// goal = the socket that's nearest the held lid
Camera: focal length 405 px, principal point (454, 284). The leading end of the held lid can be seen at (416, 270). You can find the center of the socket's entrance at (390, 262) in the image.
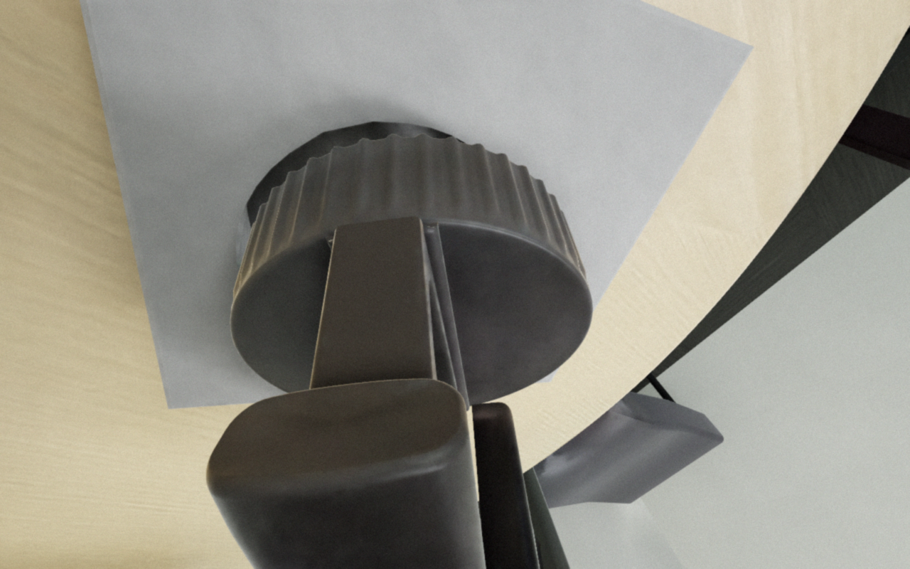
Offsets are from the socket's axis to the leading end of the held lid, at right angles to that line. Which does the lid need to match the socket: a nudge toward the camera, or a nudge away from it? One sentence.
It needs a nudge away from the camera.
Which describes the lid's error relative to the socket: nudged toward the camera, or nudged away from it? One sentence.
It's nudged toward the camera.
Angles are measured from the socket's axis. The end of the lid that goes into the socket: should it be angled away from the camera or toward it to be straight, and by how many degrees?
Away from the camera, 10°
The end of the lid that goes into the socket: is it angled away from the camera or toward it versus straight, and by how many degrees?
Toward the camera, 10°
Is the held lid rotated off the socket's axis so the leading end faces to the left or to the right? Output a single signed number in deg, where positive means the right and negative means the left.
12
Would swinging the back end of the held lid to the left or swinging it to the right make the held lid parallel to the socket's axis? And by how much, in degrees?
Right, 12 deg
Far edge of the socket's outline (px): (419, 347)
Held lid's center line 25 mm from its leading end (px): (421, 370)
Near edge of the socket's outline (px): (342, 125)
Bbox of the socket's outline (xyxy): [236, 123, 517, 356]
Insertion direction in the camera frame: [-0.28, -0.62, 0.73]
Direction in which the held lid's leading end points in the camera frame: [-0.10, -0.78, 0.62]
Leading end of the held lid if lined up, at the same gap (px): (399, 294)
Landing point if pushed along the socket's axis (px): (405, 239)
